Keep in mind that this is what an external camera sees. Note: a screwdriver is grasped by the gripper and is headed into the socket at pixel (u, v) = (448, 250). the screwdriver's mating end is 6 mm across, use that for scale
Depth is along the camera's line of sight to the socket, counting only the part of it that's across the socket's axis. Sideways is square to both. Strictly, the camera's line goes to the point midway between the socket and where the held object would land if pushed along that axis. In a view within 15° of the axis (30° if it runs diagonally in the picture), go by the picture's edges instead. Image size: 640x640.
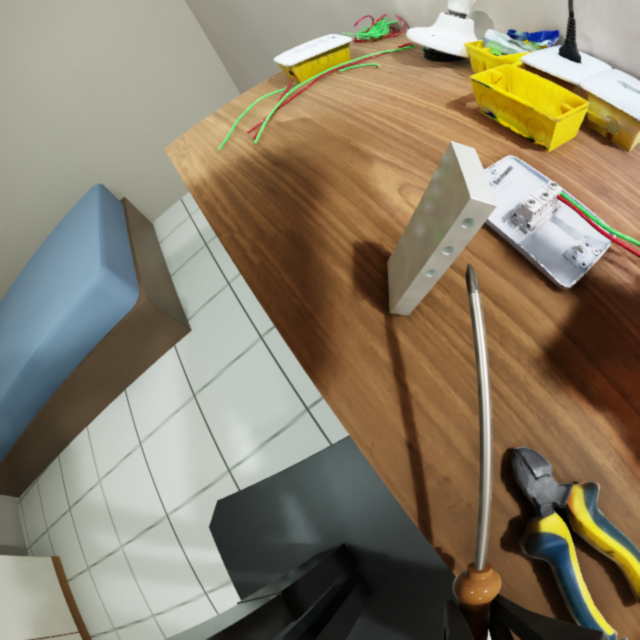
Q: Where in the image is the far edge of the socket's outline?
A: [449, 254]

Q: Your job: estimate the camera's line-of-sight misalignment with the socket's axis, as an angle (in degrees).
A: 54 degrees

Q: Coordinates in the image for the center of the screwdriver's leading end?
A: [469, 263]

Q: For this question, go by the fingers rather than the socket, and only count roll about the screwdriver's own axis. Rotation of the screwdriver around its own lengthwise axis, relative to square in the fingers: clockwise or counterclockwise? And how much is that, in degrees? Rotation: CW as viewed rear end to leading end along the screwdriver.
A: Unclear from this view: somewhere between 20 degrees clockwise and 13 degrees counterclockwise. A closer look or another angle would help.

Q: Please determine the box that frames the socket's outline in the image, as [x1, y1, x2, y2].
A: [441, 246, 455, 254]

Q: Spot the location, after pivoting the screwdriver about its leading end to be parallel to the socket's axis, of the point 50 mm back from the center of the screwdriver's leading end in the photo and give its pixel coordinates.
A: [485, 367]

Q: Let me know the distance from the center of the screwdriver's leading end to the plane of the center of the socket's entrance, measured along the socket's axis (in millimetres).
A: 10.2 mm

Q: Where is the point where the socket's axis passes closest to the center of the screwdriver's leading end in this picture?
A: [451, 267]

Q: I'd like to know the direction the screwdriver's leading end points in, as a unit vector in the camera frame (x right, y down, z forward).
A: [-0.03, -0.98, 0.22]

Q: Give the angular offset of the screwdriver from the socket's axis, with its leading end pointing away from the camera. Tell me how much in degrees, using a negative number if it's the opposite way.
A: -13

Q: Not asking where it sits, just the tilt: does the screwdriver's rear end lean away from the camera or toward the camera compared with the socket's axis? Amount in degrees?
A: away, 13 degrees

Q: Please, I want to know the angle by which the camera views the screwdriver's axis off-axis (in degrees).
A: 70 degrees

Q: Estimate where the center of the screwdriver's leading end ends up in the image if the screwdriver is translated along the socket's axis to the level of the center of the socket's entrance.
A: [465, 246]

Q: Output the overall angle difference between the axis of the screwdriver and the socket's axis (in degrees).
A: 13 degrees
